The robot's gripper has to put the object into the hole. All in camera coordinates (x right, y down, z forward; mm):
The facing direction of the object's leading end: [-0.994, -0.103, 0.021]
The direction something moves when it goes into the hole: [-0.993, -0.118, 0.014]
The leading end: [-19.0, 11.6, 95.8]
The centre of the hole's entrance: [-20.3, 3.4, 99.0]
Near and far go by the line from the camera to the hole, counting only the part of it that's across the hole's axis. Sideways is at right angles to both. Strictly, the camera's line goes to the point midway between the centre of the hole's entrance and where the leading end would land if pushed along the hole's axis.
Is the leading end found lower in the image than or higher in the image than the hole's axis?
Lower
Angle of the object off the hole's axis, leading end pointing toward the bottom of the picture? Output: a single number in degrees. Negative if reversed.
0.8
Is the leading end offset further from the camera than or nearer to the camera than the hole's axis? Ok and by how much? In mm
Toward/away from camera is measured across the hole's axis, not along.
2.4 mm nearer
